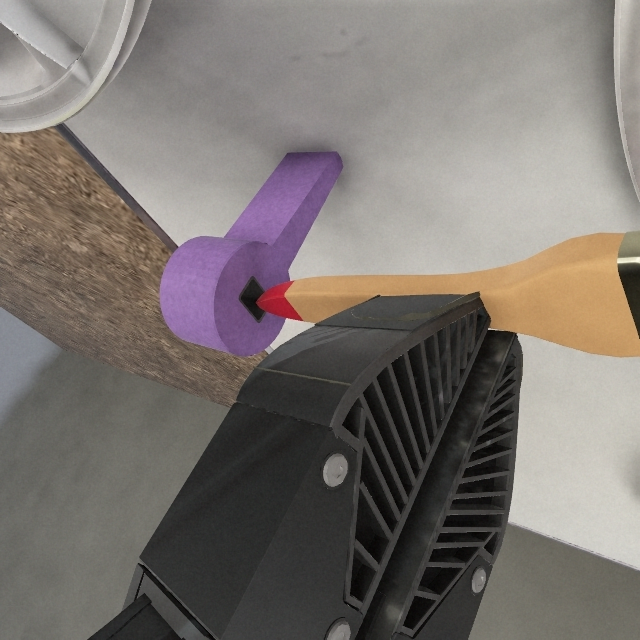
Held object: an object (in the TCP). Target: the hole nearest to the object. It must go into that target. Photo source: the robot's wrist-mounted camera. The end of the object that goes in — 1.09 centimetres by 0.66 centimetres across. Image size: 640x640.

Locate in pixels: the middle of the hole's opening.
(255, 300)
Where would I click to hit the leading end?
(261, 301)
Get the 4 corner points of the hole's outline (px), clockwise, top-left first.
(252, 277), (270, 301), (258, 321), (239, 298)
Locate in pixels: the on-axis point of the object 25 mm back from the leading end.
(312, 301)
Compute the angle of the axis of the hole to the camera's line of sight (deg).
49
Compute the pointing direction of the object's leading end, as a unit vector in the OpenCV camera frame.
[-0.66, -0.02, 0.75]
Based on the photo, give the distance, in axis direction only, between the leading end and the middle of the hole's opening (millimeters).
2.5
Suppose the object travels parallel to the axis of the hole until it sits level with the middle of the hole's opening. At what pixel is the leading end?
(255, 300)
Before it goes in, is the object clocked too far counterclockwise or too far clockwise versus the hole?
clockwise
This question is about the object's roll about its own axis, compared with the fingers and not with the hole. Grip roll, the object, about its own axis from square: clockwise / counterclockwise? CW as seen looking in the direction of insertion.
clockwise
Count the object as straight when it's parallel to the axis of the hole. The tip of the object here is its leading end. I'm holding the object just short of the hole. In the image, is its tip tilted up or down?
Down
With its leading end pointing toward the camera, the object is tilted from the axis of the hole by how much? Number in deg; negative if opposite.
-16
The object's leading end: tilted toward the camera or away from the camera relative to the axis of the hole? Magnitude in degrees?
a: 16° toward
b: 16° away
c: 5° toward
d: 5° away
b
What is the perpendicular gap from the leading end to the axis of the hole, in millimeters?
0.1
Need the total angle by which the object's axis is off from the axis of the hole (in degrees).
17
